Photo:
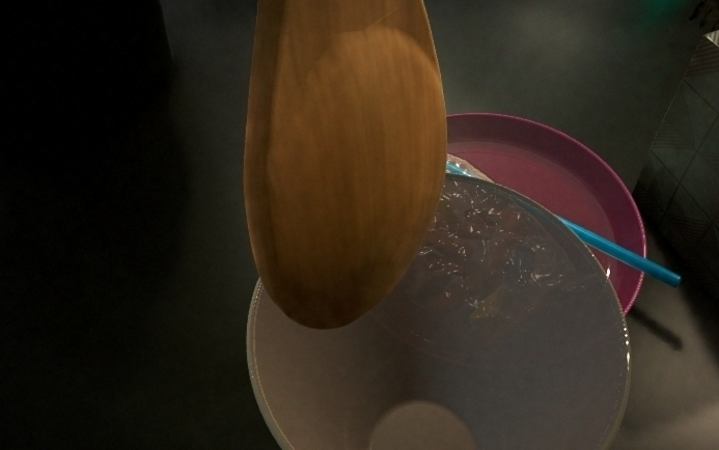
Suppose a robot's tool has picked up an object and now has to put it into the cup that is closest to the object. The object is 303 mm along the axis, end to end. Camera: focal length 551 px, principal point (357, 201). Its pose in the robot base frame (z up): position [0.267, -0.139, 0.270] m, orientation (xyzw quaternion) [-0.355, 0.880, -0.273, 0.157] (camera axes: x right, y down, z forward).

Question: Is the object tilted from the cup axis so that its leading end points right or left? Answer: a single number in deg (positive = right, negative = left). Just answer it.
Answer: 1

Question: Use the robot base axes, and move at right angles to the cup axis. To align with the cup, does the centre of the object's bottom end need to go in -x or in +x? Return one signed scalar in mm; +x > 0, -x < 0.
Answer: -12

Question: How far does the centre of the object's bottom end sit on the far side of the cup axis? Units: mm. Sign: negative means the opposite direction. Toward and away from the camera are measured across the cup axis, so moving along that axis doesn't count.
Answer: 0

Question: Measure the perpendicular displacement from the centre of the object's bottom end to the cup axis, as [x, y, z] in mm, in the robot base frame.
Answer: [-11.9, -12.6, 0.0]

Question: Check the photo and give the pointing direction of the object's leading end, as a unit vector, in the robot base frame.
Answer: [-0.16, 0.14, -0.98]

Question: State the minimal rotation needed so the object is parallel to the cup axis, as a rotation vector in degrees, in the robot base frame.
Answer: [-8, -9, 0]

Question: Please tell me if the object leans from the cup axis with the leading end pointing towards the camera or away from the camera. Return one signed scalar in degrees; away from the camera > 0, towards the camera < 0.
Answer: -12
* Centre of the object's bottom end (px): (362, 306)
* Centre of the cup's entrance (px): (430, 316)
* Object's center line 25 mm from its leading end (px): (352, 236)
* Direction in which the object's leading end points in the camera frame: [0.09, 0.75, 0.66]
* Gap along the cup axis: 8 mm
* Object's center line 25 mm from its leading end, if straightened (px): (353, 255)
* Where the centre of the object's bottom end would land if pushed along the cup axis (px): (364, 319)
